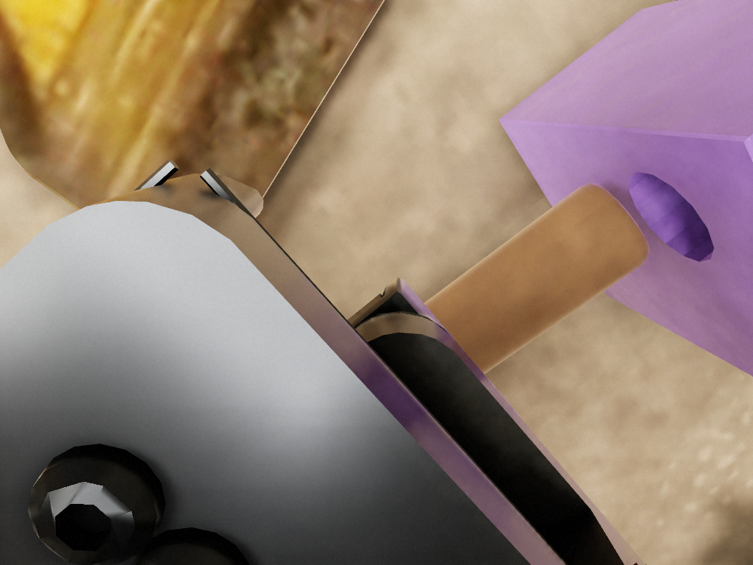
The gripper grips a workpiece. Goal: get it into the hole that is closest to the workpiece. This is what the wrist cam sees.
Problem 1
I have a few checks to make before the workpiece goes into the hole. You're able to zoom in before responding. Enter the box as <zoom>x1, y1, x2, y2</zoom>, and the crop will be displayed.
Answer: <zoom>383, 100, 753, 470</zoom>
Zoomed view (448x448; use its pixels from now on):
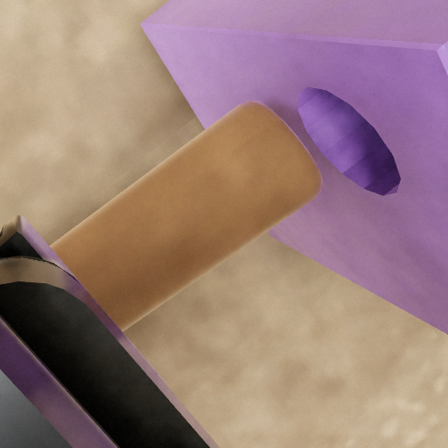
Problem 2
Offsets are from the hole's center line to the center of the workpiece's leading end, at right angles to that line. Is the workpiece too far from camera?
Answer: Yes
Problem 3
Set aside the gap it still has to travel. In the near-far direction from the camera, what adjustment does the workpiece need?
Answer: Move it nearer the camera.
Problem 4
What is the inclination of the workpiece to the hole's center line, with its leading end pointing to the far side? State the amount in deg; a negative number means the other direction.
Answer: -11
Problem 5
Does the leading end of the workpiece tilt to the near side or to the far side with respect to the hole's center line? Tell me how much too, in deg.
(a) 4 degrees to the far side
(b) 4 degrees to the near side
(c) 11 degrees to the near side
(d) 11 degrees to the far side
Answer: c
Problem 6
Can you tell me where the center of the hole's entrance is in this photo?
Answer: [345, 141]
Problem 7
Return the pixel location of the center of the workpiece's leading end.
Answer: [292, 139]
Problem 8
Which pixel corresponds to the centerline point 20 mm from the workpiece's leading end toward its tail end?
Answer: [185, 215]
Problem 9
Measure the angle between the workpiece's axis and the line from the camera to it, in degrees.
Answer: 81 degrees
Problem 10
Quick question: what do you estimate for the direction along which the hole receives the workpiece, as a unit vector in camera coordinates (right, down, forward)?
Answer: [0.79, -0.61, -0.03]
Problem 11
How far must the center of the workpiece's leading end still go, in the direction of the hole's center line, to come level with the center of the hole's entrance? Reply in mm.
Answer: 4 mm
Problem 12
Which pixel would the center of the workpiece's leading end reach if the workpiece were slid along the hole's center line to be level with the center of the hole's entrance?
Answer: [310, 125]
